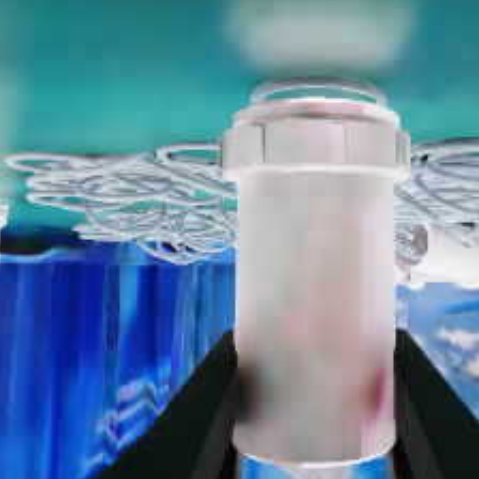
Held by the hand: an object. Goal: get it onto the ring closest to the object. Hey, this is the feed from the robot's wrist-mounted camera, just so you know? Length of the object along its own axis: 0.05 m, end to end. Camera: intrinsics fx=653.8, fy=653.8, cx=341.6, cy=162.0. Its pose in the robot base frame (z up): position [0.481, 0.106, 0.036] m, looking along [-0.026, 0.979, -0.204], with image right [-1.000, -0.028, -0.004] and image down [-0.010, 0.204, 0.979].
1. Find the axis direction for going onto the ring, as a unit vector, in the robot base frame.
[0.00, 0.00, -1.00]
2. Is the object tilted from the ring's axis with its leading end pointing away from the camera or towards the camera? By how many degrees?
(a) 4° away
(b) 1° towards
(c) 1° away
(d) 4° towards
d
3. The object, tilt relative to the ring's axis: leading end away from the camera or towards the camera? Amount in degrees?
towards, 4°
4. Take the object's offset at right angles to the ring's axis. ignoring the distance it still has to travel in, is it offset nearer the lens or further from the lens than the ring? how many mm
nearer the lens, 9.9 mm
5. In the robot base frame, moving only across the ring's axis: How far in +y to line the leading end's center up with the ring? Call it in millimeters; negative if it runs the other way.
9.9
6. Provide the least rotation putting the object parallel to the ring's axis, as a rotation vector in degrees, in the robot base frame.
[4, 0, 0]
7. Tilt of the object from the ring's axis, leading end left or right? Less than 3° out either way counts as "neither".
neither
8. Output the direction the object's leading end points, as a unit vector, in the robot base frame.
[0.00, -0.07, -1.00]
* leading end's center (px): [316, 115]
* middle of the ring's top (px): [318, 106]
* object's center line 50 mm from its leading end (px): [314, 439]
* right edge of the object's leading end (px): [399, 116]
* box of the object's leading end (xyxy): [233, 96, 399, 130]
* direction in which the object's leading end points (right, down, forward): [0.00, -0.99, 0.13]
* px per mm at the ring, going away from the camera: 1.6
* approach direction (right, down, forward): [0.00, -0.98, 0.20]
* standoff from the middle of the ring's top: 4.6 mm
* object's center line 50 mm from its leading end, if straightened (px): [312, 445]
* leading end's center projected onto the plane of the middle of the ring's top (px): [317, 88]
